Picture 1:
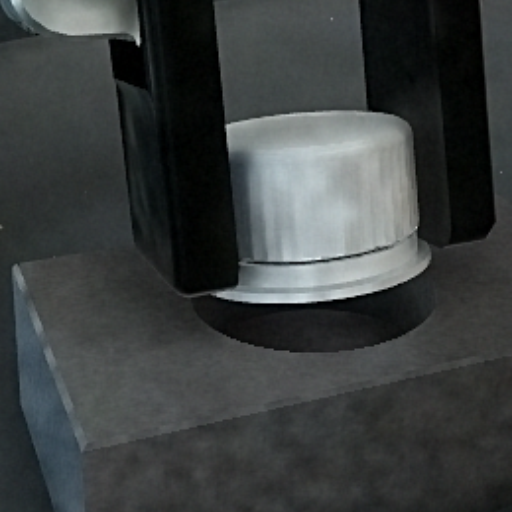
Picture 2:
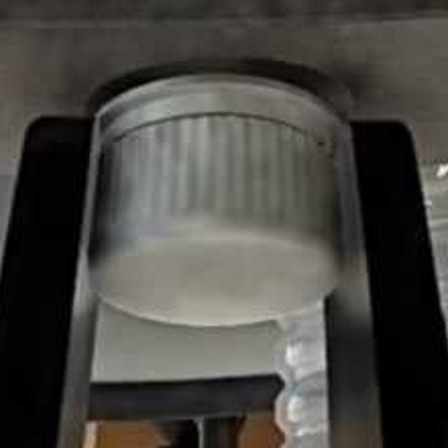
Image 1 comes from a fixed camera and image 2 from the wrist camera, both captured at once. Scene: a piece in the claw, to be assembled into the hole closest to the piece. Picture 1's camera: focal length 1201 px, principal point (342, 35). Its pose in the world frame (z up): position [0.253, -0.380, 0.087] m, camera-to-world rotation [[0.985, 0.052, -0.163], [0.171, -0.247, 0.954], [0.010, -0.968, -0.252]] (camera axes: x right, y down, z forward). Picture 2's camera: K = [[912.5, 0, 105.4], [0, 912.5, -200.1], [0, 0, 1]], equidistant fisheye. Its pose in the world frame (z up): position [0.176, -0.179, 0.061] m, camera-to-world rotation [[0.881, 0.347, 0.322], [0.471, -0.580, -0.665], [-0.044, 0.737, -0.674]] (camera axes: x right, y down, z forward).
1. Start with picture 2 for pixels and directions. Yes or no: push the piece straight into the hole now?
No. Tilt the piece's tail end 11 degrees away from the camera, pivoting on its leading end. Shift the piece 0.5 mm right and 0.6 mm towards the camera. Then slide it straight in.
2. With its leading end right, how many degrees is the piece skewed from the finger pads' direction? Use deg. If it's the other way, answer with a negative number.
0
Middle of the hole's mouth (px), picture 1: (314, 290)
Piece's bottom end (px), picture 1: (312, 269)
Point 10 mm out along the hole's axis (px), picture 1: (314, 210)
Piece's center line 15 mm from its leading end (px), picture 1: (301, 141)
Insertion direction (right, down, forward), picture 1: [-0.01, 0.97, 0.25]
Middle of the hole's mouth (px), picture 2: (219, 116)
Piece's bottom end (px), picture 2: (214, 144)
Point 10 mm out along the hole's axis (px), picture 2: (220, 204)
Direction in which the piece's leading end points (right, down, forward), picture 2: [0.08, -0.60, 0.80]
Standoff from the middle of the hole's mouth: 3.0 mm
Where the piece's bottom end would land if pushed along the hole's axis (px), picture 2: (214, 118)
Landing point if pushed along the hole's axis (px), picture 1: (312, 293)
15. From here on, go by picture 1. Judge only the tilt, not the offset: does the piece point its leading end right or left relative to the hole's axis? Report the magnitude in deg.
Right, 5 degrees
